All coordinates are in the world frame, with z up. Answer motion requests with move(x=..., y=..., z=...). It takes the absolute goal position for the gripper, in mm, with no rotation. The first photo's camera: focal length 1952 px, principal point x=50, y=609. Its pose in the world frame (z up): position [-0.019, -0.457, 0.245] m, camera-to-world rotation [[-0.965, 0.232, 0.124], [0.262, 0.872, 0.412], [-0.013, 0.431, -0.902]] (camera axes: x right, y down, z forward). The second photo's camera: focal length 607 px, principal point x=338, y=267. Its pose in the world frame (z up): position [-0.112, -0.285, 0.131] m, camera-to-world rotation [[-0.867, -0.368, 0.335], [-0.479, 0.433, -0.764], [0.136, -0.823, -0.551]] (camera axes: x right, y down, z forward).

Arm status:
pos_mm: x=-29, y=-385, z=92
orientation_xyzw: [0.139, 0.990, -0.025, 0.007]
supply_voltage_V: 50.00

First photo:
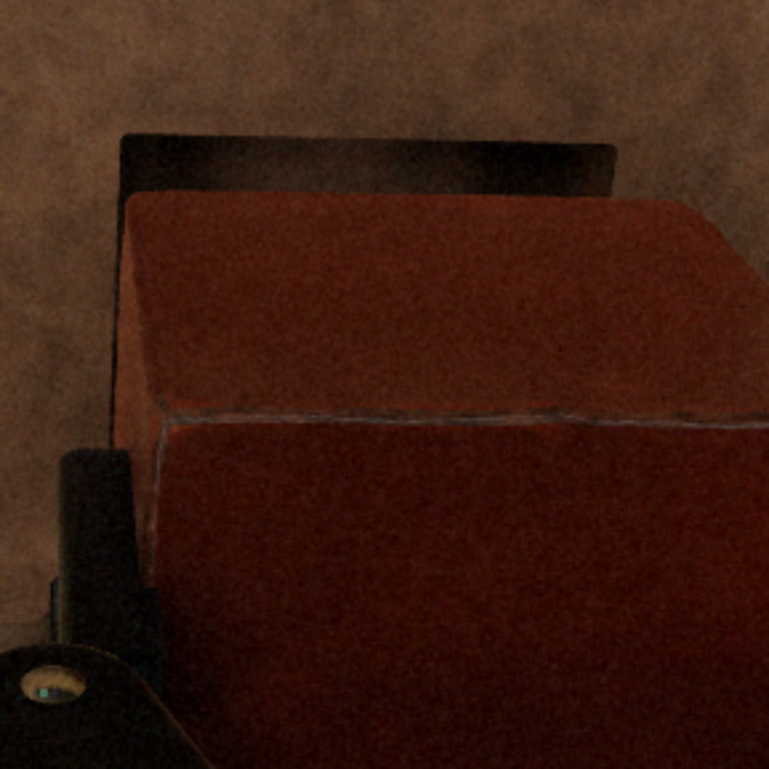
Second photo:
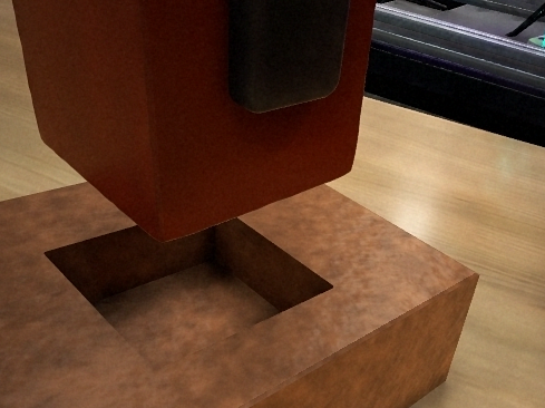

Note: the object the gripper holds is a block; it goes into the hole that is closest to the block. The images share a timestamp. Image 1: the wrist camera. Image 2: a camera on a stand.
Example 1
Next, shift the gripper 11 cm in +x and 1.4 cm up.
move(x=81, y=-385, z=106)
